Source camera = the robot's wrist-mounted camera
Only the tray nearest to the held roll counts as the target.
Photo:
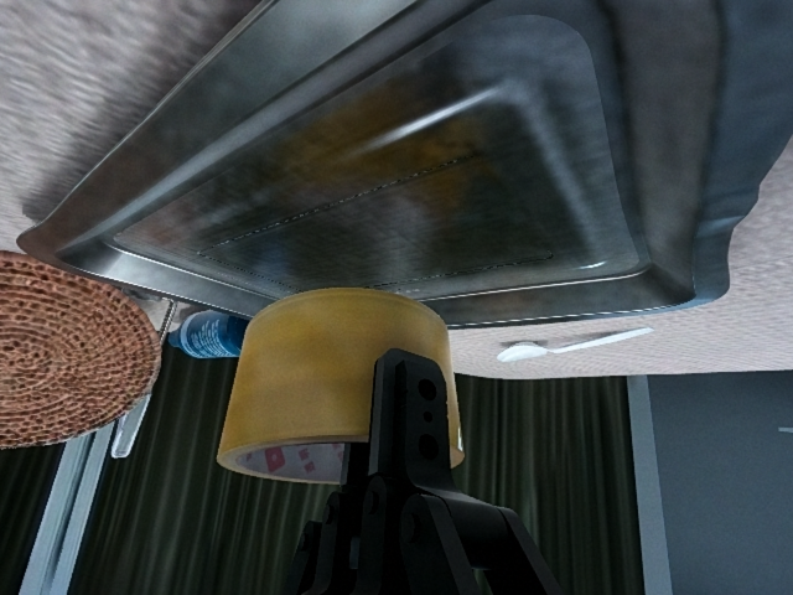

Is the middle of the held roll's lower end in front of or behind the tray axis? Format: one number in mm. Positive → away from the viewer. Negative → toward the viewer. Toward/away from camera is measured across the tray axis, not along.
18.8
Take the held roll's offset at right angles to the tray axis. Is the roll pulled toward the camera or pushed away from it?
pushed
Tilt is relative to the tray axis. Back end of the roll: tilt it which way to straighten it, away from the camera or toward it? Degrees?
Away from the camera, 19°
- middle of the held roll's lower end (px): (348, 345)
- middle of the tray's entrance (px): (355, 282)
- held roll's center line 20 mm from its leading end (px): (346, 386)
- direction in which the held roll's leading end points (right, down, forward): [-0.03, -0.82, 0.57]
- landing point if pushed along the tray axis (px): (354, 294)
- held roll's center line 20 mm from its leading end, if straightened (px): (343, 389)
